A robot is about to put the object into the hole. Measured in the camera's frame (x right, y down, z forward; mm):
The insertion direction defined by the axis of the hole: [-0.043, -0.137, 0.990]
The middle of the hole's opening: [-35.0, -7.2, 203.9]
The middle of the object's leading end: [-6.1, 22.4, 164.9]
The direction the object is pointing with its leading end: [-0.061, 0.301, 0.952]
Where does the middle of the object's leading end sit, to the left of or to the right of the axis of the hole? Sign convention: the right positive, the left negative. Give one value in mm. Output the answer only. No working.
27.0
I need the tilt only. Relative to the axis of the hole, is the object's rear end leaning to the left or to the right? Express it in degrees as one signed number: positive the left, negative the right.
-1
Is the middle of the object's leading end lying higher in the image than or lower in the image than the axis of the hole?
lower
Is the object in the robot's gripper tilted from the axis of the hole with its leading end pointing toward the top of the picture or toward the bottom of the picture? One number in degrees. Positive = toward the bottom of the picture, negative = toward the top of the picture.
25
